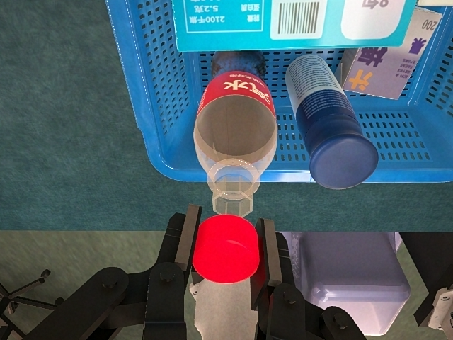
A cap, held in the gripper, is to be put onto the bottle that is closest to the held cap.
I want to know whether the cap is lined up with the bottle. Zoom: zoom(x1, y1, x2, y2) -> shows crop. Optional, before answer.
zoom(120, 160, 300, 340)
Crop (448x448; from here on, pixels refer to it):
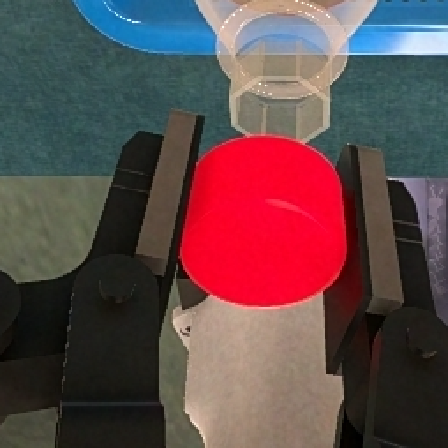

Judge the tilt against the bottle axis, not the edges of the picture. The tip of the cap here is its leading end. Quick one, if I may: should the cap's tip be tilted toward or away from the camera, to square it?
Toward

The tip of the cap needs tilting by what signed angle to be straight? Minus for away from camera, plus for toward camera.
+6°

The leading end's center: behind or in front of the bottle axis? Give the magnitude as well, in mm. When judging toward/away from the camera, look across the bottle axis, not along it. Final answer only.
in front, 6.8 mm

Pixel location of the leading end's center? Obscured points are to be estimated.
(264, 189)

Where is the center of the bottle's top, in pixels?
(280, 112)

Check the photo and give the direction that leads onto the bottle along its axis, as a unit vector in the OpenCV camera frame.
[0.05, -0.63, 0.78]

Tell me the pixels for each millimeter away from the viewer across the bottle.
3.1

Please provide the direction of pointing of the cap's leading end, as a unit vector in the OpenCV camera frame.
[0.02, -0.54, 0.84]

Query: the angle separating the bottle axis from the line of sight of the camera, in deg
46°

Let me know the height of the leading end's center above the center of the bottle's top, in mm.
27.3 mm

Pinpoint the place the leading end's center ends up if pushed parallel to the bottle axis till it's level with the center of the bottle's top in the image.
(270, 90)

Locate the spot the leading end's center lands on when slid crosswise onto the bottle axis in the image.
(275, 211)
